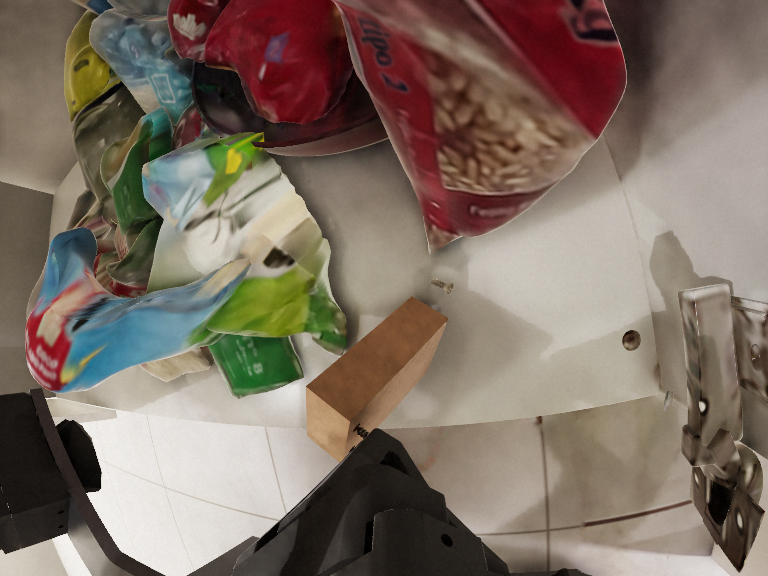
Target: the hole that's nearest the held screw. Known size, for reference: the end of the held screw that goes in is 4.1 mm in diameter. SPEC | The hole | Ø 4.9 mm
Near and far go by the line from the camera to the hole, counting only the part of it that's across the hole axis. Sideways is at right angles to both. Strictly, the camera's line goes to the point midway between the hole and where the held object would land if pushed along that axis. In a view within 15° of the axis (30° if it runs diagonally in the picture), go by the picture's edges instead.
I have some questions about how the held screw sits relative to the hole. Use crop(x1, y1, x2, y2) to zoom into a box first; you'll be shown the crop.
crop(310, 380, 410, 480)
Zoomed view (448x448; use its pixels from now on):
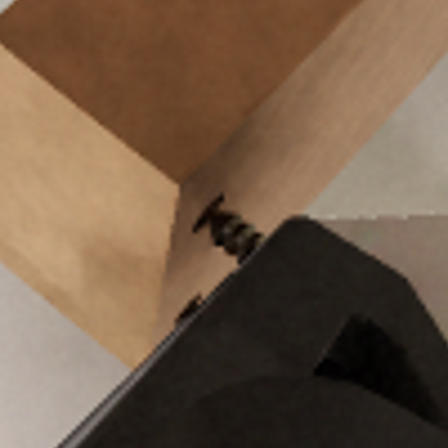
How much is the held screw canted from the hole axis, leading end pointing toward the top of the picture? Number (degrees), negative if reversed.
1
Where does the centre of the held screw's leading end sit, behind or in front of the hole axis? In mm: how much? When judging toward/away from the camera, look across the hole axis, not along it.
In front, 1.6 mm
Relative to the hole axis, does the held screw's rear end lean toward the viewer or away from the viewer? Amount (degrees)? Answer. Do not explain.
0 degrees
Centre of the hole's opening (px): [208, 213]
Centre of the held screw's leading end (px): [212, 217]
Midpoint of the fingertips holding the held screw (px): [315, 280]
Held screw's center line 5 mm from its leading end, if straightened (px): [252, 247]
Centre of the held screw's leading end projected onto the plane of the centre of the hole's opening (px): [205, 212]
